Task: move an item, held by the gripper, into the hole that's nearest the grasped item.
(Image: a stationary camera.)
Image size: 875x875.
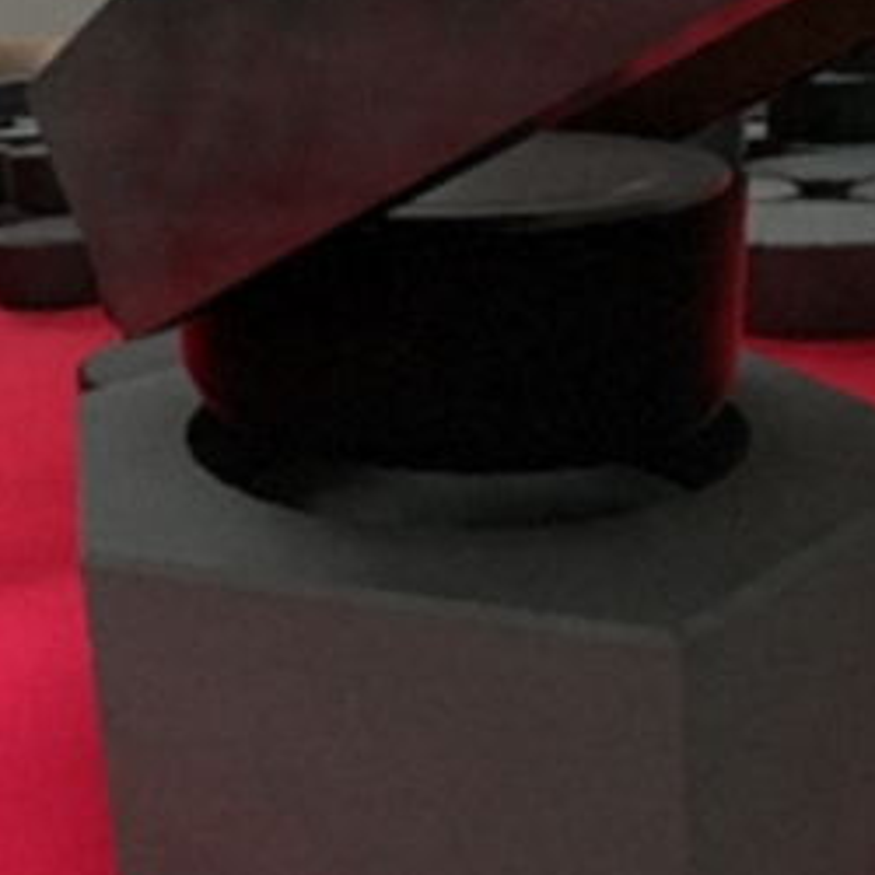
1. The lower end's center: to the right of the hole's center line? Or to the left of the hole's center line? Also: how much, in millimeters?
left, 0.3 mm
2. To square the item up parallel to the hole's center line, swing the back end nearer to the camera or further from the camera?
further
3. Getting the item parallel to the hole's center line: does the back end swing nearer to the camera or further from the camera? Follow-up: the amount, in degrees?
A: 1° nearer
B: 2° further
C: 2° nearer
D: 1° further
B
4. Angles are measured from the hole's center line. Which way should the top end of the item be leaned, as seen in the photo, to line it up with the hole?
Left
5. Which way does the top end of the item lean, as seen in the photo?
Right
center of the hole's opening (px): (447, 415)
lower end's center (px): (441, 370)
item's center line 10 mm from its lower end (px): (440, 225)
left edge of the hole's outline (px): (189, 418)
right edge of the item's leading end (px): (725, 378)
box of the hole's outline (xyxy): [185, 342, 747, 528]
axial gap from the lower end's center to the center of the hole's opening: 3.2 mm
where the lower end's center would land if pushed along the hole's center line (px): (443, 416)
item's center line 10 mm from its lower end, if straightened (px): (432, 224)
